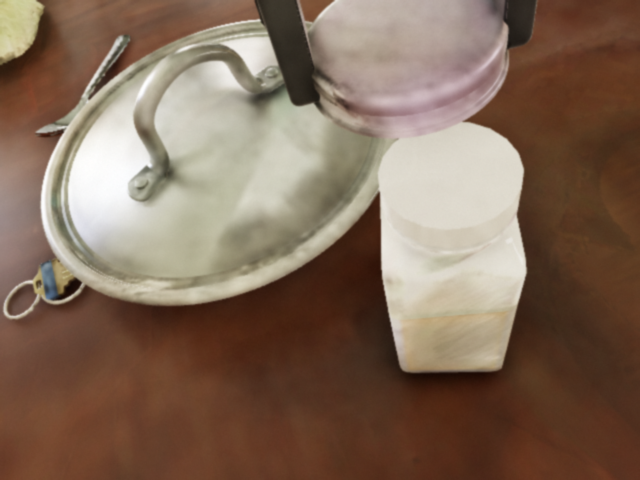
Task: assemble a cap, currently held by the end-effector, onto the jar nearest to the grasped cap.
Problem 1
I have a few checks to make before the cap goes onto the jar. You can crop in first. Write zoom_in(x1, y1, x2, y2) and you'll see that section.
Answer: zoom_in(200, 0, 580, 380)
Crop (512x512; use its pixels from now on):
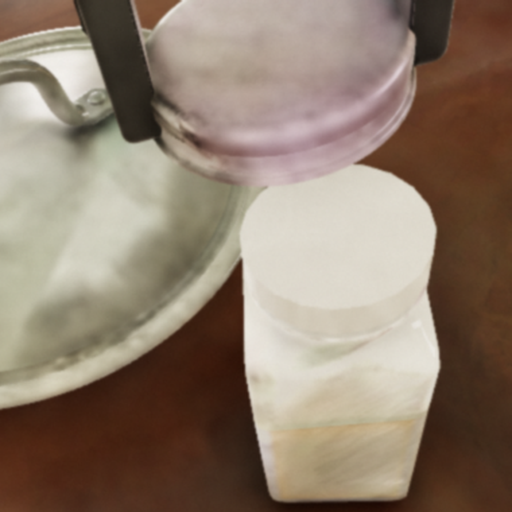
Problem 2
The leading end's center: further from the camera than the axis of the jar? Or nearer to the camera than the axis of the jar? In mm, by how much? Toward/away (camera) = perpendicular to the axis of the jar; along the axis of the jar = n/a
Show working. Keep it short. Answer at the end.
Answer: Leading end at (276, 92), jar at (334, 230)
Gap along the axis ≈ 32.8 mm
Pushed straight on, it lands at (285, 222)
Its miss has a component of 11.5 px further from the camera
Scale that way ≈ 3.69 px/mm
Offset = 11.5 / 3.69 = 3.1 mm
=> 3.1 mm further
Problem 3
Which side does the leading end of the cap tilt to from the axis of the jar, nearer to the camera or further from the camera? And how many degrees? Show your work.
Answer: Leading end at (276, 92)
10 mm back along its center line: (271, 41)
If it were straight, that would be at (272, 41)
The difference has a component of 0.8 px nearer to the camera
At about 3.88 px/mm, that's 0.8 / 3.88 = 0.2 mm
Its top leans asin(0.2 / 10) = 1° that way, so its leading end points further from the camera
=> 1° further
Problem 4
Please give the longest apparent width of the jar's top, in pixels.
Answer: 196
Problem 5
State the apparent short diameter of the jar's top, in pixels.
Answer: 145
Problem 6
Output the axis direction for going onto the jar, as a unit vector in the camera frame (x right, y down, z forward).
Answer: [0.19, 0.55, 0.81]
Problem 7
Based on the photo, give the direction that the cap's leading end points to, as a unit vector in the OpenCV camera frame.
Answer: [0.21, 0.53, 0.82]
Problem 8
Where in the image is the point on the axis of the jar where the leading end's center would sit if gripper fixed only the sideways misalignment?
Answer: (336, 99)
